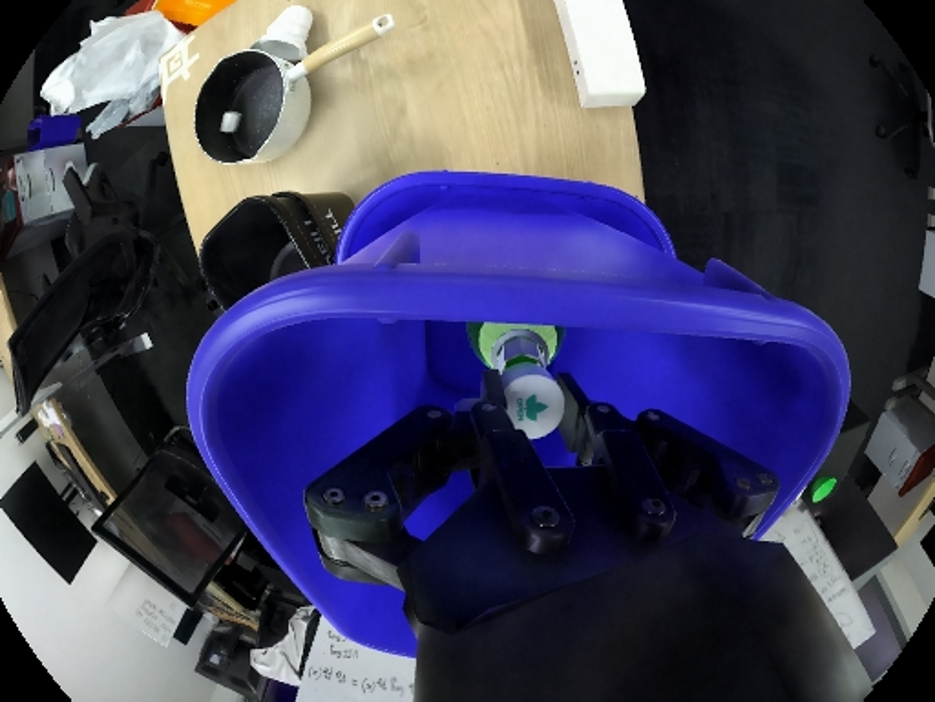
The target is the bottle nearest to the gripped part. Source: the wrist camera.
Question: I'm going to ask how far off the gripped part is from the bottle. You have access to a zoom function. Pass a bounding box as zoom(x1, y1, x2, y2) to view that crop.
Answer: zoom(430, 280, 620, 470)
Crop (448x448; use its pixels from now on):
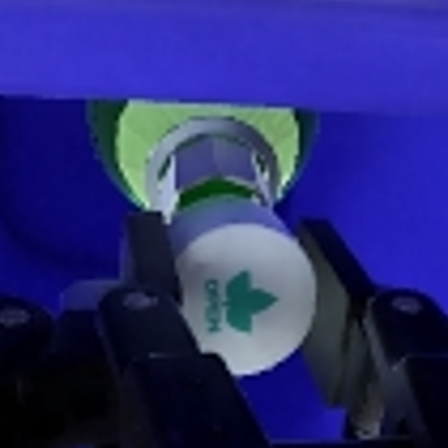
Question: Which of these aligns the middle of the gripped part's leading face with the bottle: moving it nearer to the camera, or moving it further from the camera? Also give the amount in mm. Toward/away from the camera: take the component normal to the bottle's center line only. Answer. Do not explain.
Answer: Nearer, 2 mm
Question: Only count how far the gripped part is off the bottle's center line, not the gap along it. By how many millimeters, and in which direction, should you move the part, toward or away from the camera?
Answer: 2 mm toward the camera
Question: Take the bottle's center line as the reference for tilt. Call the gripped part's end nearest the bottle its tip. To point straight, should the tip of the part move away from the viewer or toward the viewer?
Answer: toward
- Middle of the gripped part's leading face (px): (223, 266)
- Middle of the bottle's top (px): (217, 222)
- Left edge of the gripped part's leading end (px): (150, 278)
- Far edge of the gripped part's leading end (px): (232, 334)
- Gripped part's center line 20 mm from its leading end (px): (240, 301)
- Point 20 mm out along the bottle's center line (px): (223, 275)
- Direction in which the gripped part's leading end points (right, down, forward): [0.00, -0.20, 0.98]
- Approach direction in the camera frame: [0.07, -0.46, 0.89]
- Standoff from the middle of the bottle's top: 14 mm
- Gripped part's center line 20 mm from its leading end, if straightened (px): (229, 327)
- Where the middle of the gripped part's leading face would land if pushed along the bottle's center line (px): (219, 231)
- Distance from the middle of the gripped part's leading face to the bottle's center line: 2 mm
